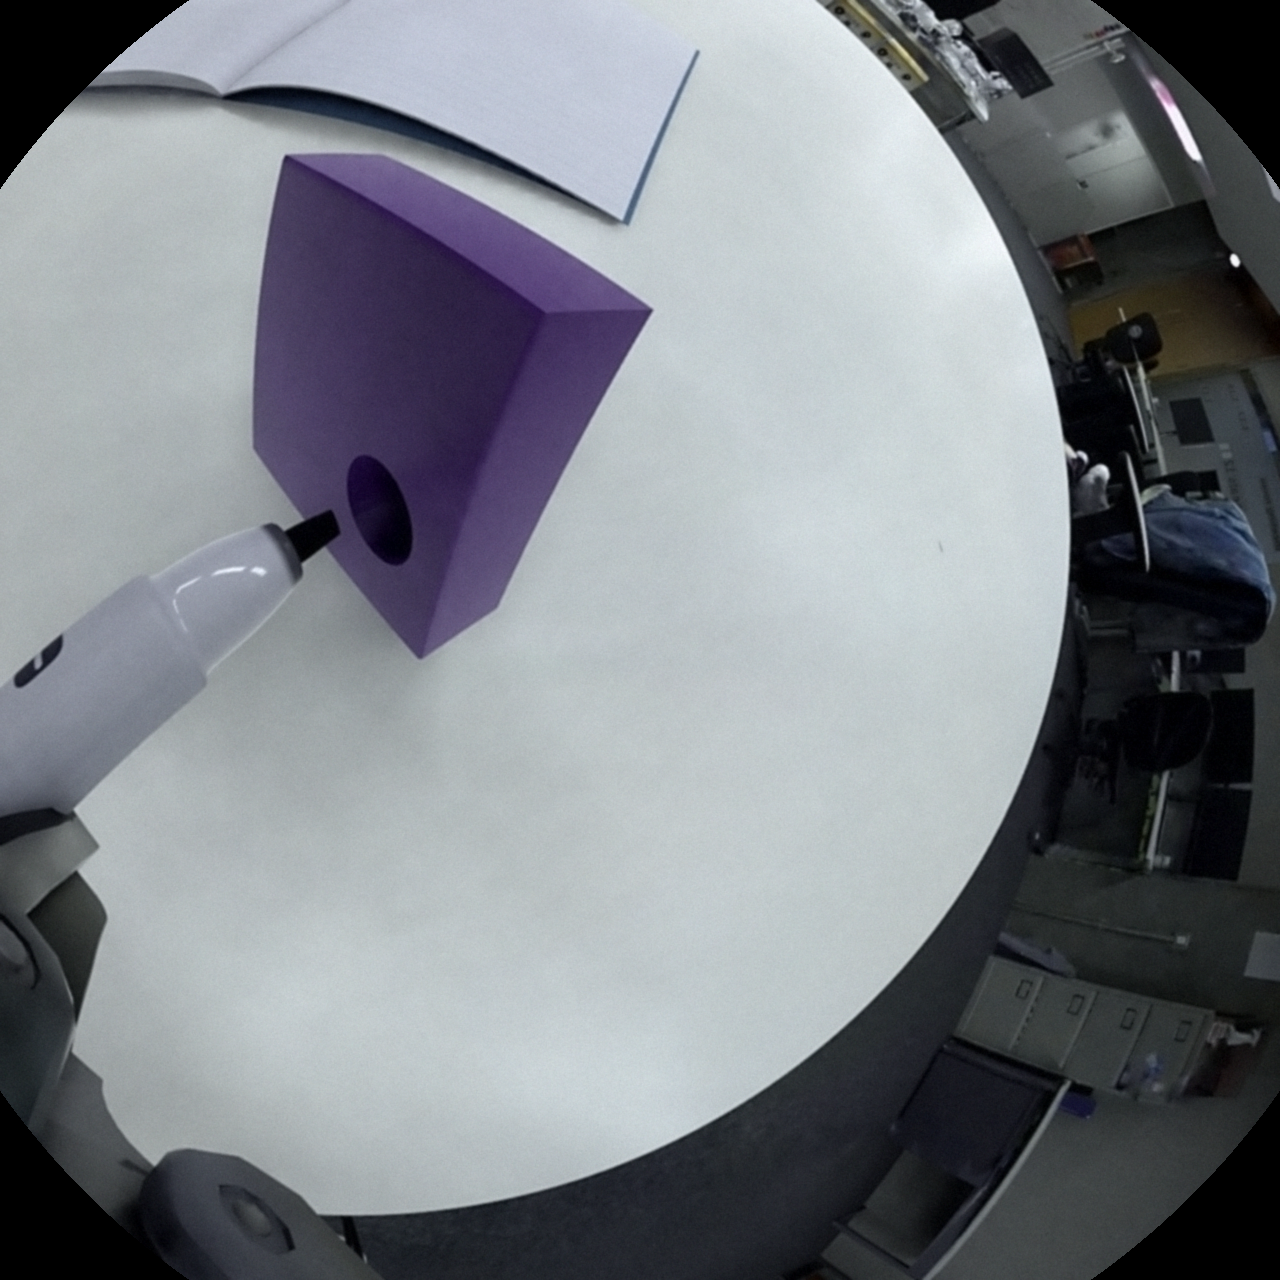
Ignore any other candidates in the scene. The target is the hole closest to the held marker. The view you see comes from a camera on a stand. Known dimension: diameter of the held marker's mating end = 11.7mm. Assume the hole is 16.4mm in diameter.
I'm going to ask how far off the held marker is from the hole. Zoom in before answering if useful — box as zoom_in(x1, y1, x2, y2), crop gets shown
zoom_in(90, 310, 480, 700)
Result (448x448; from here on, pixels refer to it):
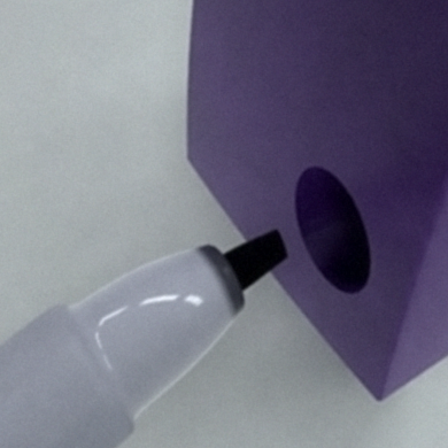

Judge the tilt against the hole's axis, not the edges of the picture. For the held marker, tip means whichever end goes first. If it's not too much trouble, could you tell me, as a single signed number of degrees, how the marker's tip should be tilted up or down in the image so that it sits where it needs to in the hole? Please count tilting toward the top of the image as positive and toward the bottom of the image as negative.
-5.1°

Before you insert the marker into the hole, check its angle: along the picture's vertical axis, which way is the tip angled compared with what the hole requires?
Up

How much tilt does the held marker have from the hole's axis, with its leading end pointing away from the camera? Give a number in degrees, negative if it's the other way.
-3.3

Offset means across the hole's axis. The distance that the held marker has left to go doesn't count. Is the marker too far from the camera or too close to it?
Too far from the camera, by 2.2 mm.

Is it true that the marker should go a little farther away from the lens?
No

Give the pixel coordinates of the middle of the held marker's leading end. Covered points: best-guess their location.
(286, 240)

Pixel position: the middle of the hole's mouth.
(330, 231)

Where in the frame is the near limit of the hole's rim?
(361, 218)

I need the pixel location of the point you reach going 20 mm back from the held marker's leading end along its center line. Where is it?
(144, 331)

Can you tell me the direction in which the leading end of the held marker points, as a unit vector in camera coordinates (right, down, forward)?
[0.55, -0.56, 0.62]

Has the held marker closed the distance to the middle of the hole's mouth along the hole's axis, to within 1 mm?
no

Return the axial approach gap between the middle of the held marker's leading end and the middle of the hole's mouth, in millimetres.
4.9

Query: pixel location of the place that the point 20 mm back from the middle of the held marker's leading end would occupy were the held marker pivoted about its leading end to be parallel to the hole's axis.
(138, 316)

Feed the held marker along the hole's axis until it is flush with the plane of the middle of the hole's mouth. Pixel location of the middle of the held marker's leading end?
(318, 225)
